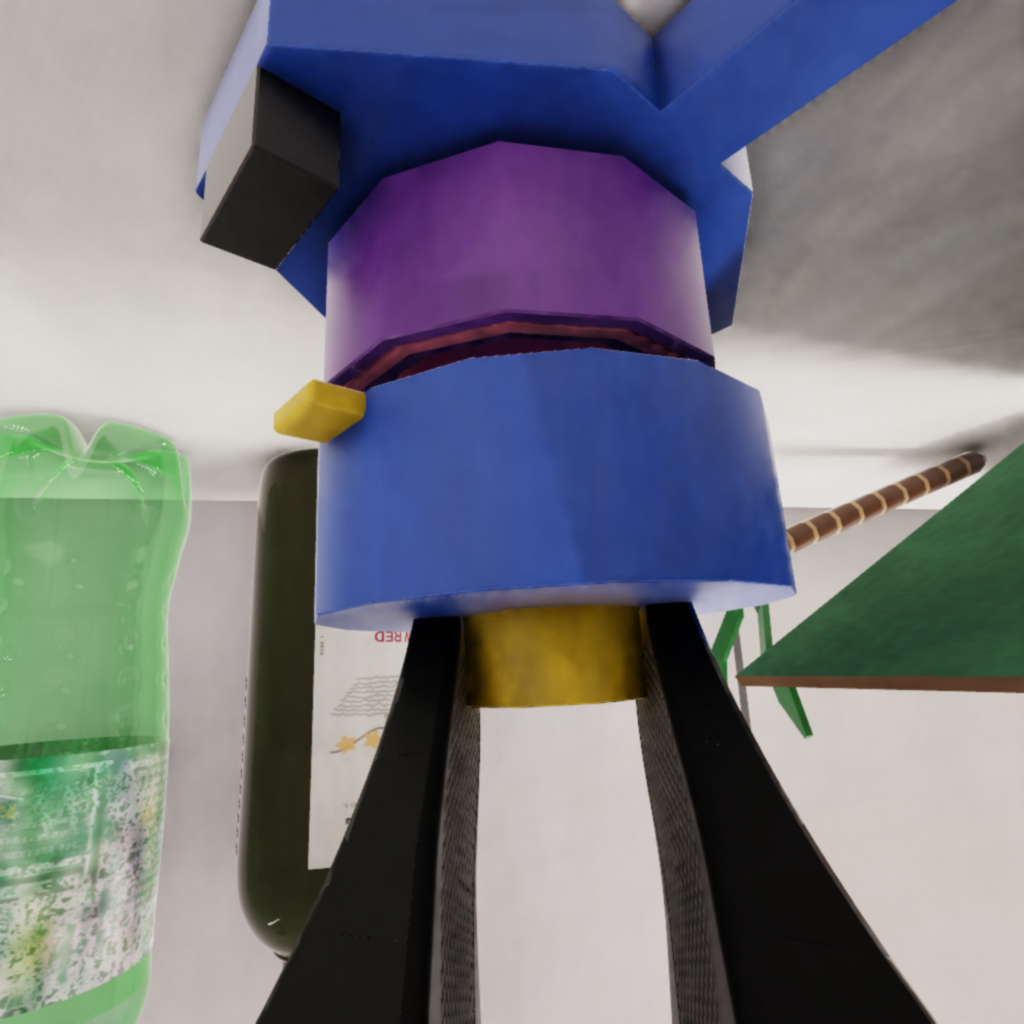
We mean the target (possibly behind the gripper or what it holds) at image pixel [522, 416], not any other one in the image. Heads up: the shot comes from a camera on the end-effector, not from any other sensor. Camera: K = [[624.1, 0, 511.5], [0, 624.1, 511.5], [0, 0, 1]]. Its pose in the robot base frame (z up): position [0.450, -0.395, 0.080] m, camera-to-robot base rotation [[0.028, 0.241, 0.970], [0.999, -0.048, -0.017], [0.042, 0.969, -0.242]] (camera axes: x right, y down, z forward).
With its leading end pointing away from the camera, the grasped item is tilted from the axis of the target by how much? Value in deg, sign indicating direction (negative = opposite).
0
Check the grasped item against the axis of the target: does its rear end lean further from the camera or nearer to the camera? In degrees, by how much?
0°
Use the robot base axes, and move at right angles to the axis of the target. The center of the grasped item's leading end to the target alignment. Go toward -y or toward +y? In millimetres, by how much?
2.7 mm -y
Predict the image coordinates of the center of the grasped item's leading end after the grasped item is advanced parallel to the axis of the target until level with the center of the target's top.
[538, 423]
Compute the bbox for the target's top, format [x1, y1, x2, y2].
[323, 312, 717, 474]
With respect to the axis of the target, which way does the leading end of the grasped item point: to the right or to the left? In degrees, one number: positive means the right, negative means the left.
-1
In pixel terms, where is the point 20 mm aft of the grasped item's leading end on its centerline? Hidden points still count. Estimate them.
[547, 573]
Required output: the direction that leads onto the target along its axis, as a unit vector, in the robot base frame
[0.00, 0.00, -1.00]
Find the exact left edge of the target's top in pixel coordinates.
[333, 428]
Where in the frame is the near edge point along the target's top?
[513, 311]
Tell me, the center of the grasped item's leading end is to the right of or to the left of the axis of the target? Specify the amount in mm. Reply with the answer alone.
2.6 mm right
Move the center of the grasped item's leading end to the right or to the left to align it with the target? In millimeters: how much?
2.6 mm left
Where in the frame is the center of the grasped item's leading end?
[539, 454]
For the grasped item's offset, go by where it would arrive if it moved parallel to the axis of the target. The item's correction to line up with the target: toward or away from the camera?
Toward
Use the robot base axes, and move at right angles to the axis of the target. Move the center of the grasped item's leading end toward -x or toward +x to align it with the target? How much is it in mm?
3.1 mm -x
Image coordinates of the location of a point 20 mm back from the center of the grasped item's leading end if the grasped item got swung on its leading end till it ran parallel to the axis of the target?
[546, 573]
